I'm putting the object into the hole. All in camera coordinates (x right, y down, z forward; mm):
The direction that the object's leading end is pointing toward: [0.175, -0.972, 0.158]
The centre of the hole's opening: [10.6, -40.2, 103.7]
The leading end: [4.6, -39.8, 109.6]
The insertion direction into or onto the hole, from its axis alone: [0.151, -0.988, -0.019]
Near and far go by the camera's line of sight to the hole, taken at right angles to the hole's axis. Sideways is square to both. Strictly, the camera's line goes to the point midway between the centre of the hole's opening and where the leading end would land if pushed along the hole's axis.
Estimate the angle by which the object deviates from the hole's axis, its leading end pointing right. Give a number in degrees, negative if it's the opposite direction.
1.4

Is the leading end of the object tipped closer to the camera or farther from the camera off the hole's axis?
Farther

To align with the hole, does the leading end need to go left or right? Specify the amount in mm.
Right, 6 mm

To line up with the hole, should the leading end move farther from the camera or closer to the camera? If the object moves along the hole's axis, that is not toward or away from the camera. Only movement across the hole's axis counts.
Closer
